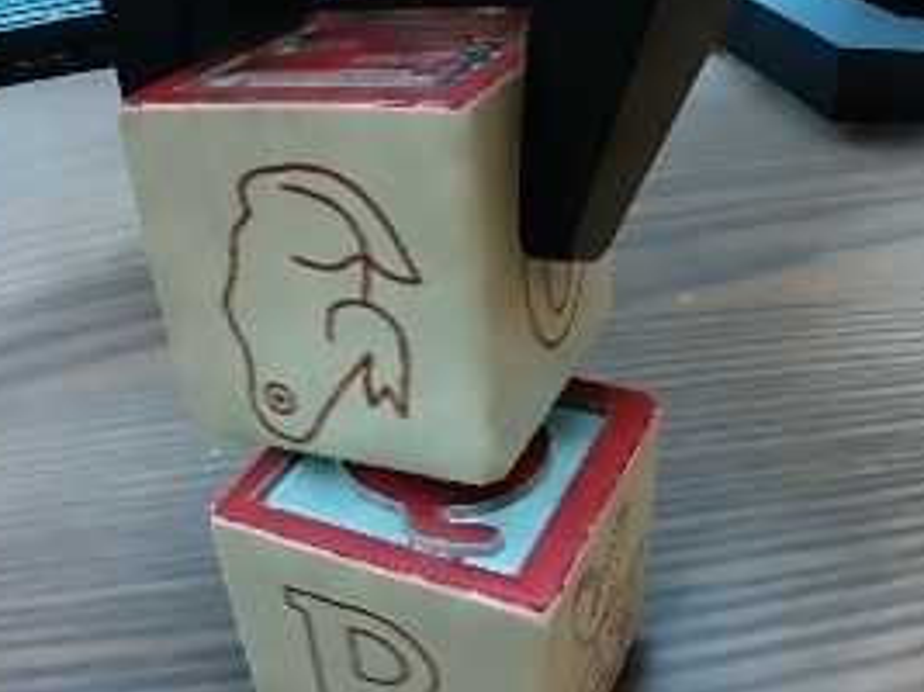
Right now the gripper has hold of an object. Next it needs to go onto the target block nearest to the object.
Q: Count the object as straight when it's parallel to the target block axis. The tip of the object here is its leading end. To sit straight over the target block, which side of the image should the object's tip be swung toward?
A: Left
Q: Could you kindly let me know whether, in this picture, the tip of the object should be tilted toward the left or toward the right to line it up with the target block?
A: The tip should be tilted toward the left.
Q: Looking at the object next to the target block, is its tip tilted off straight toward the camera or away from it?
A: Its tip is tilted off toward the camera.
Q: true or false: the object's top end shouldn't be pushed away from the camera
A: true
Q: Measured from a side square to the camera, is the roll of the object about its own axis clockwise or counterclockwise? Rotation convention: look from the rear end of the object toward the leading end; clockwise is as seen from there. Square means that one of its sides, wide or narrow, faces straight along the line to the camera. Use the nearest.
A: Clockwise
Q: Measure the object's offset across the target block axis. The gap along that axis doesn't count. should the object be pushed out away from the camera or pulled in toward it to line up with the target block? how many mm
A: pulled in toward the camera, 10.9 mm
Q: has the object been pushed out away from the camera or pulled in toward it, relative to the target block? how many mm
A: pushed out away from the camera, 10.9 mm
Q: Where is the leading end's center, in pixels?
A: [411, 367]
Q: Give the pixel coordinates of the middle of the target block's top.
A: [445, 449]
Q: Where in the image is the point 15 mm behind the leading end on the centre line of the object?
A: [390, 216]
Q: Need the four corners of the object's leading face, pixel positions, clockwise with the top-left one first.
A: [187, 432], [351, 280], [615, 312], [499, 493]
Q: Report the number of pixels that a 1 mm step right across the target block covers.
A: 11.9
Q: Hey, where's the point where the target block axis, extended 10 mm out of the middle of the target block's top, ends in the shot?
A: [439, 347]
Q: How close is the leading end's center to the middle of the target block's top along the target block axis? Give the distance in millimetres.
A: 1.4 mm
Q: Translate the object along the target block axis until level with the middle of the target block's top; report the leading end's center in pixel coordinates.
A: [412, 380]
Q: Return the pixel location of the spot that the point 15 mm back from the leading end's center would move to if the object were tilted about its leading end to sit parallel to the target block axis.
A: [401, 217]
